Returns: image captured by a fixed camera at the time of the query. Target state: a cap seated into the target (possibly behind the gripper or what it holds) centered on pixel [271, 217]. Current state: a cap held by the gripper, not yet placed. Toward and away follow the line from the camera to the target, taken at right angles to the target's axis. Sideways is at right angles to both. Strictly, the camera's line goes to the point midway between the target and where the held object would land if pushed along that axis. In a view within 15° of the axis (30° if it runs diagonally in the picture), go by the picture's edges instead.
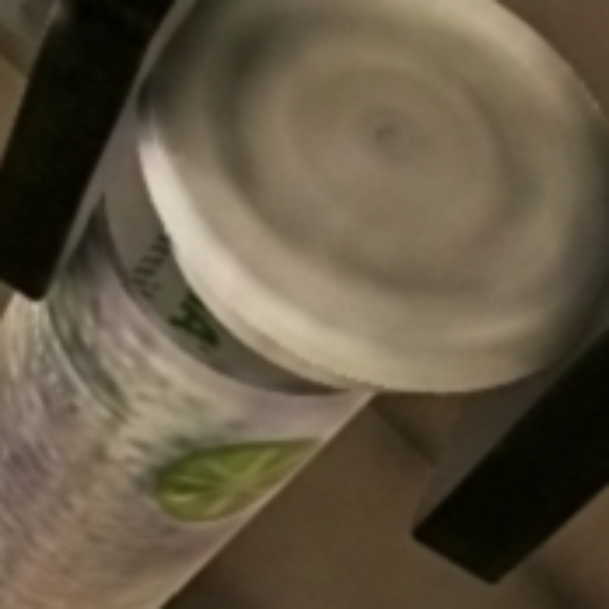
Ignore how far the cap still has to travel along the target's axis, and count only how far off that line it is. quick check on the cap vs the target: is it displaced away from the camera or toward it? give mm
toward the camera, 4 mm
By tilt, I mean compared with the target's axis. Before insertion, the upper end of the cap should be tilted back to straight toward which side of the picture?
Right
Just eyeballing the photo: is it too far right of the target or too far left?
It's too far right.
